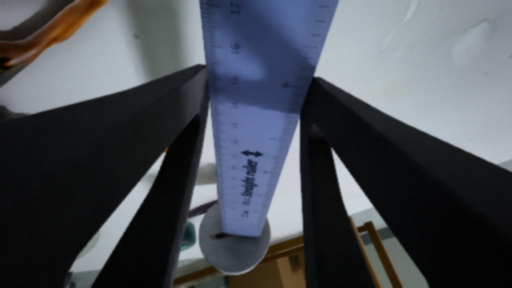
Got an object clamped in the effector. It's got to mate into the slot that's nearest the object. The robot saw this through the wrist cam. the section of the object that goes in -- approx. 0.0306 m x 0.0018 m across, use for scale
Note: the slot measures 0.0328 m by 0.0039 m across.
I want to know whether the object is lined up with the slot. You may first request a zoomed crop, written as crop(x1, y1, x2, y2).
crop(190, 170, 290, 270)
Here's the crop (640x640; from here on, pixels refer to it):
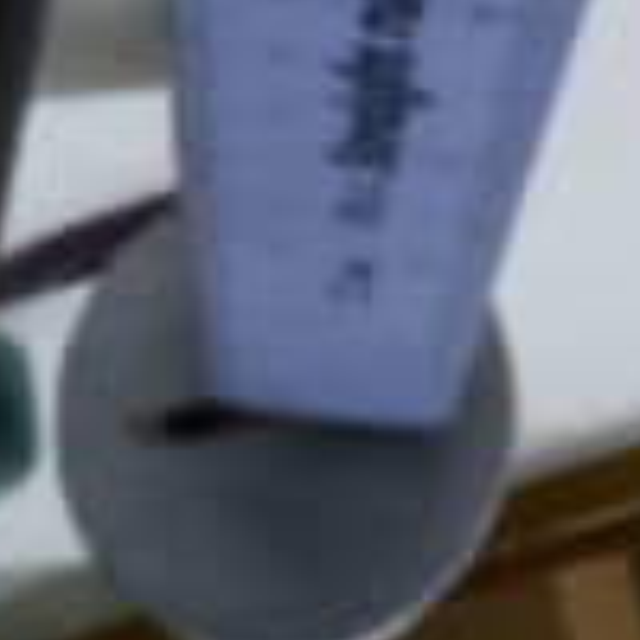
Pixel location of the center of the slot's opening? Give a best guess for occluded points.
(287, 399)
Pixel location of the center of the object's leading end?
(329, 412)
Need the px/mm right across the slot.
7.8
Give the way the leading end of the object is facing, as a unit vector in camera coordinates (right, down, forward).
[-0.08, 0.59, 0.80]
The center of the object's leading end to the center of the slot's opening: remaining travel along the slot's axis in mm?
Can't tell exactly from nearly end-on: about 0 to 14 mm. A look from the side would help.
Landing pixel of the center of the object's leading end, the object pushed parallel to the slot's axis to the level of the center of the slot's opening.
(329, 413)
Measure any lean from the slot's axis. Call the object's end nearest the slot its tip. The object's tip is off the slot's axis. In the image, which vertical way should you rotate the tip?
Up
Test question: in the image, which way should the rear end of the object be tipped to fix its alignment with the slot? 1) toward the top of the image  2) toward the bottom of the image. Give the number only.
2
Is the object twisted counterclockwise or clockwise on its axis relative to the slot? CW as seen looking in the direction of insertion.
clockwise
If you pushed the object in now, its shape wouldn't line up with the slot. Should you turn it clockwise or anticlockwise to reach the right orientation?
Turn it anticlockwise.
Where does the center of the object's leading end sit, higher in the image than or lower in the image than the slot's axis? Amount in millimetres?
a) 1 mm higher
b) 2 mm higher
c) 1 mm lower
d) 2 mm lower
d
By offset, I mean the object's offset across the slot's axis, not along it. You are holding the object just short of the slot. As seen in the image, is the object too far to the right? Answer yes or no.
Yes
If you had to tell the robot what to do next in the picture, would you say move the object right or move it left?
I'd say move it left.
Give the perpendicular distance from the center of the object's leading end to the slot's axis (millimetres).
6
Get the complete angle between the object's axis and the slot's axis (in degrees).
6
